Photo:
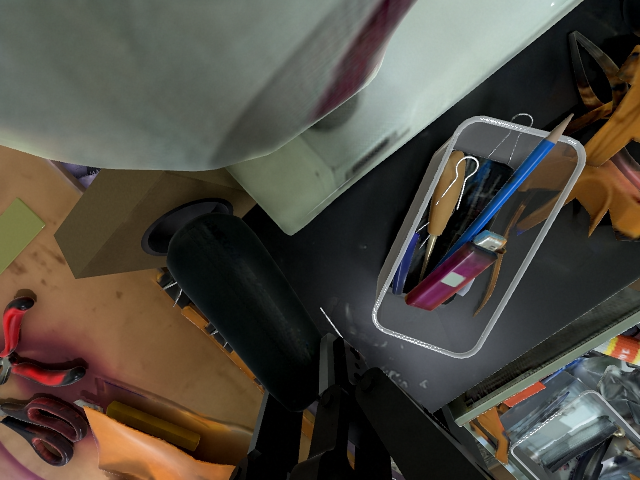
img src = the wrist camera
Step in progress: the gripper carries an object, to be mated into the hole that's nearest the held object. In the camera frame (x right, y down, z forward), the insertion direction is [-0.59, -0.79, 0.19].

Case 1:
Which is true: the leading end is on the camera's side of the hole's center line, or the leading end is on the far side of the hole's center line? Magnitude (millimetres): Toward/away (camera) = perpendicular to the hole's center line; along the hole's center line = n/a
8.0 mm to the camera's side
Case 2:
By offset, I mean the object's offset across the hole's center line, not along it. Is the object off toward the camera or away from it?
toward
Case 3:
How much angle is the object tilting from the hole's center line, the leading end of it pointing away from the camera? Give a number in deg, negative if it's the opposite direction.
7
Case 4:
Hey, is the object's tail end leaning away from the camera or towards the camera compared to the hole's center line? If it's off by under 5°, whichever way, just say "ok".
Towards
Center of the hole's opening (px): [191, 228]
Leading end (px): [201, 235]
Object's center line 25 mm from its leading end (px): [223, 264]
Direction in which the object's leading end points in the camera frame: [-0.65, -0.70, 0.29]
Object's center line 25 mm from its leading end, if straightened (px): [222, 268]
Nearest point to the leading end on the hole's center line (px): [200, 242]
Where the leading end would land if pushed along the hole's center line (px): [192, 221]
